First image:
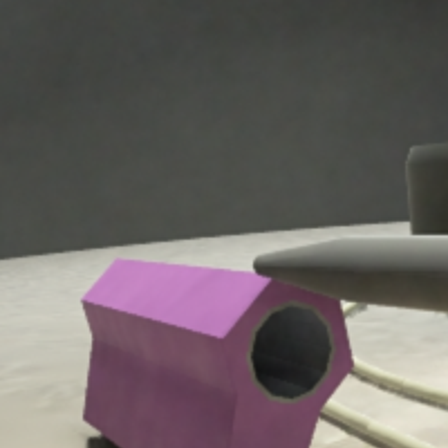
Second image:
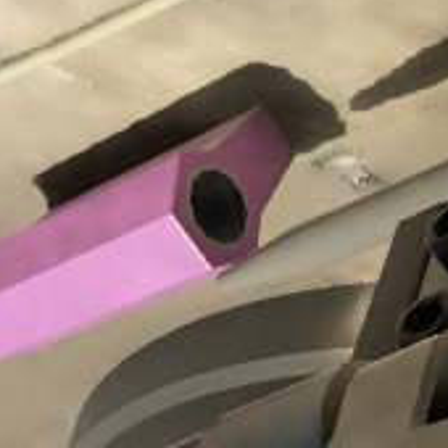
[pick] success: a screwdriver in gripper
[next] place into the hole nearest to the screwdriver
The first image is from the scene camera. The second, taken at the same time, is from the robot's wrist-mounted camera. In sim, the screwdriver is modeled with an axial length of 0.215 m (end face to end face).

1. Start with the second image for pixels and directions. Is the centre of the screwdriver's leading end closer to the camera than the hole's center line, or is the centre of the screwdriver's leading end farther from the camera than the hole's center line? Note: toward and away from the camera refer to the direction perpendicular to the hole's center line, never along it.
closer
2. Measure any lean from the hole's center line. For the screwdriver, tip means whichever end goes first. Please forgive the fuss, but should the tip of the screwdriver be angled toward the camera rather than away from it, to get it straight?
Yes
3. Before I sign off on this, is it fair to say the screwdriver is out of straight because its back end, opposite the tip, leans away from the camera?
No
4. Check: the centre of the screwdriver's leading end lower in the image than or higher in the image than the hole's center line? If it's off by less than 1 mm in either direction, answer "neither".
lower
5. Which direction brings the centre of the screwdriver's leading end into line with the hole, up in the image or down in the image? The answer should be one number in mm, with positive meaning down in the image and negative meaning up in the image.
-9.1
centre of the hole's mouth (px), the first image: (292, 352)
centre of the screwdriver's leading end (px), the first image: (262, 265)
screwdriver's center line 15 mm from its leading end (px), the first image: (350, 268)
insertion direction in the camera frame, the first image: [-0.39, -0.17, 0.91]
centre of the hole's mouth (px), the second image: (219, 206)
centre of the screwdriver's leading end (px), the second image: (223, 282)
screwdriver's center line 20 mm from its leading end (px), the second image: (335, 235)
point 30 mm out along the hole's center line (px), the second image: (390, 128)
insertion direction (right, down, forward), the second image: [-0.73, 0.42, 0.54]
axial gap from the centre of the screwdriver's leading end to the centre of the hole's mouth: 0.9 mm
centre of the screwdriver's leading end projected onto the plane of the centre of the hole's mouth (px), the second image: (218, 284)
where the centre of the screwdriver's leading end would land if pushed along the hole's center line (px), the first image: (258, 264)
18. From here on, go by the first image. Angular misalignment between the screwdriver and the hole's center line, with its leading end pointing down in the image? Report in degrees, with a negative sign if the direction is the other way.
2
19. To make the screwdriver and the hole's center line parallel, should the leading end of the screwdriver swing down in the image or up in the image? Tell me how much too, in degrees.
2° up
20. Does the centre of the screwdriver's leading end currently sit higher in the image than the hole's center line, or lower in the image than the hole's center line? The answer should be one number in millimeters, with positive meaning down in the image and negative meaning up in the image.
-8.6
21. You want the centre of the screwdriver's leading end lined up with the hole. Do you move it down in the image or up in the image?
down
